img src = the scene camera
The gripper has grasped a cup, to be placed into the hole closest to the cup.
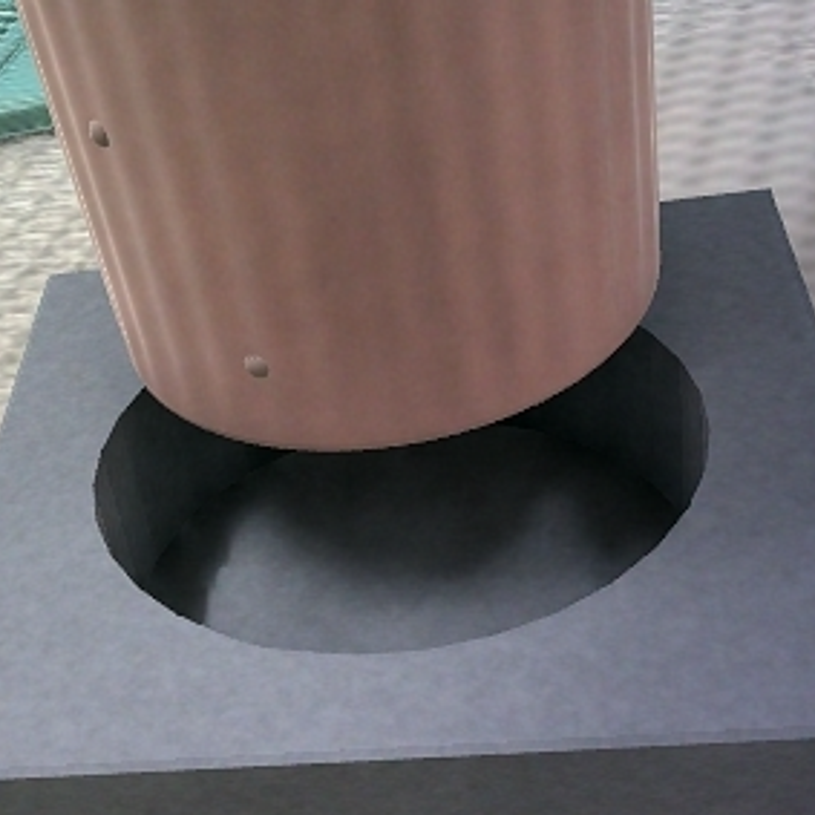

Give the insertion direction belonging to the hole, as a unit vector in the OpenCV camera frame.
[0.21, 0.79, 0.58]

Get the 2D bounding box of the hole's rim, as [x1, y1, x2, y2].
[93, 277, 710, 655]

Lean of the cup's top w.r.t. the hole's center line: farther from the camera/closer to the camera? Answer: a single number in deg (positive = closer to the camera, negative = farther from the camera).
0

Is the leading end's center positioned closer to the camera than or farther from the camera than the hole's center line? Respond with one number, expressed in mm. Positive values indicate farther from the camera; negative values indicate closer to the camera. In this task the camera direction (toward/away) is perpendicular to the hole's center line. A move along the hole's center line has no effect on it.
32.4

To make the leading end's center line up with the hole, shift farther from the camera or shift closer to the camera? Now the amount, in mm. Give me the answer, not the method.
Closer, 32.4 mm

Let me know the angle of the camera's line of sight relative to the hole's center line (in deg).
53°

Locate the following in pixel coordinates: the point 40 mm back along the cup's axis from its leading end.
x=339, y=32

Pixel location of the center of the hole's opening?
x=387, y=440

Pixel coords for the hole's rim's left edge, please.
x=90, y=483

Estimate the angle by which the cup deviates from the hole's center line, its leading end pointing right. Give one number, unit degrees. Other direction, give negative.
2

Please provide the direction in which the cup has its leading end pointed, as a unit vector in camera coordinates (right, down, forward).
[0.23, 0.79, 0.57]
